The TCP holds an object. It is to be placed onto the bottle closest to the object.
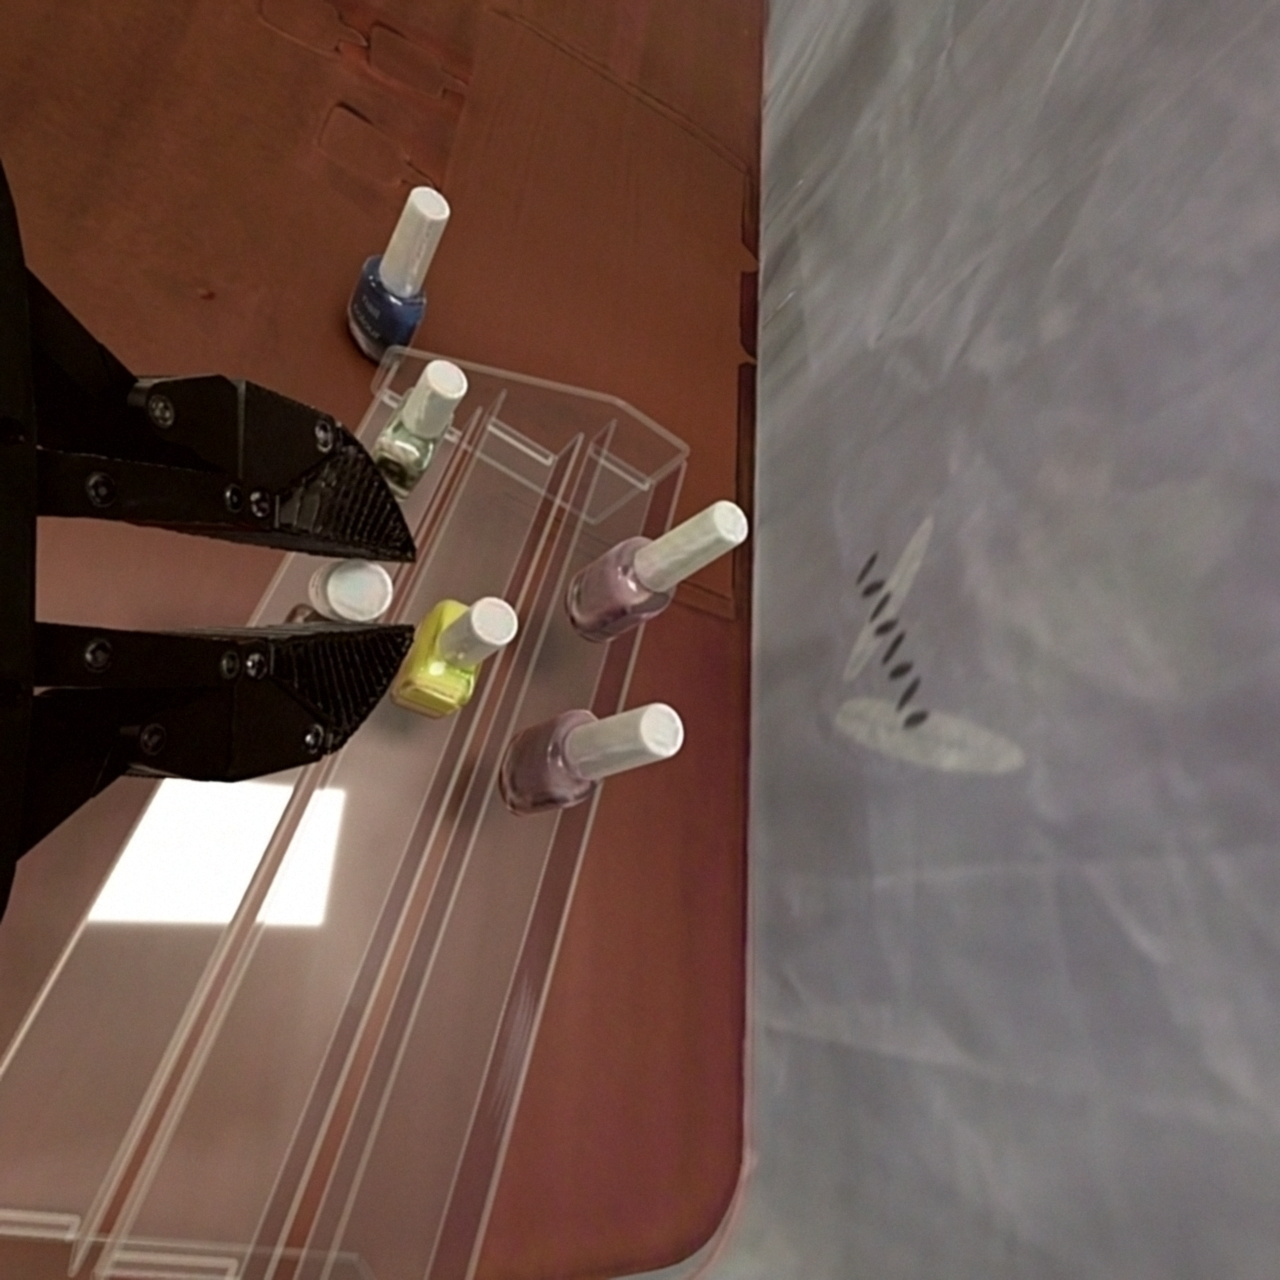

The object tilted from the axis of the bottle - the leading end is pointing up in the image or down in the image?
Up
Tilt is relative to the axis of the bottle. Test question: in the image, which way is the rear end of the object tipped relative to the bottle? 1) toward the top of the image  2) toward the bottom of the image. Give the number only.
2
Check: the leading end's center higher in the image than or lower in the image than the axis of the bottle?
Higher
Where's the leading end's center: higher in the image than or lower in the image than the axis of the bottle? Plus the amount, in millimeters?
3 mm higher
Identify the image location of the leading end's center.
(340, 591)
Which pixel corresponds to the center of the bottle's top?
(323, 627)
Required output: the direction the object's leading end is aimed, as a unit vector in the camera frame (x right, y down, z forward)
[-0.52, -0.06, 0.85]
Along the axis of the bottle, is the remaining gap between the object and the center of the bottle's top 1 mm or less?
No
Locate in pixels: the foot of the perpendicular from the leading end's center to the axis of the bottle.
(340, 602)
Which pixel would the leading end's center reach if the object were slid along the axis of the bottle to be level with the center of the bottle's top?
(323, 616)
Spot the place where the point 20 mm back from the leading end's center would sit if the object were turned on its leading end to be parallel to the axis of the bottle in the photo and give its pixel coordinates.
(357, 565)
